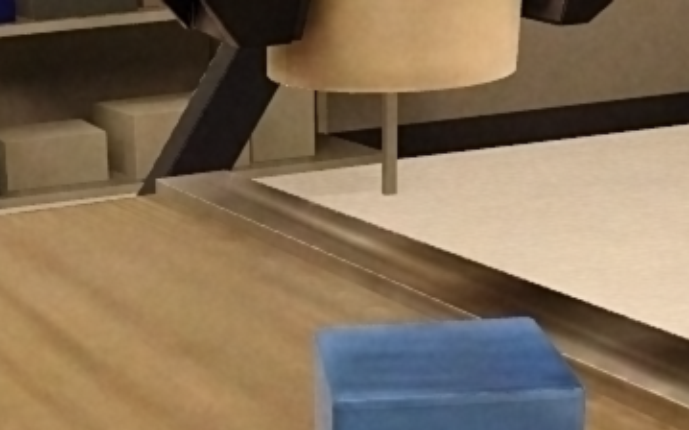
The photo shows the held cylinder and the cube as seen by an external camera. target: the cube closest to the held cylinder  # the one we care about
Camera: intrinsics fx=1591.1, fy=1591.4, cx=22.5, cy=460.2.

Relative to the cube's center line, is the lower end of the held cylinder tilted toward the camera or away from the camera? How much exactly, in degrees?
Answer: Away, 2 degrees
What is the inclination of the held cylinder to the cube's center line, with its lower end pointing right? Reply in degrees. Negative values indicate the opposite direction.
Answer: -2
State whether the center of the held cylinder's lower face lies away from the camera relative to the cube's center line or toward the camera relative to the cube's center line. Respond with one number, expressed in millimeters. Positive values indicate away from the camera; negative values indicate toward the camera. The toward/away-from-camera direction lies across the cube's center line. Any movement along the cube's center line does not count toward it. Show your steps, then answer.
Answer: Lower end at [388, 71], cube at [440, 353]
Gap along the axis ≈ 31.7 mm
Pushed straight on, it lands at [387, 328]
Its miss has a component of 25.9 px away from the camera
Scale that way ≈ 2.27 px/mm
Offset = 25.9 / 2.27 = 11.4 mm
Answer: 11.4
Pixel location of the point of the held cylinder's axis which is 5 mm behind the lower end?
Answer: [389, 28]
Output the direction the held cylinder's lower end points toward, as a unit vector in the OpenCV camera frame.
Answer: [0.06, 0.92, 0.38]
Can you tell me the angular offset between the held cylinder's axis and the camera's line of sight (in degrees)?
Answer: 81 degrees
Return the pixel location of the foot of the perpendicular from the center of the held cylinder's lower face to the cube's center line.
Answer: [444, 81]
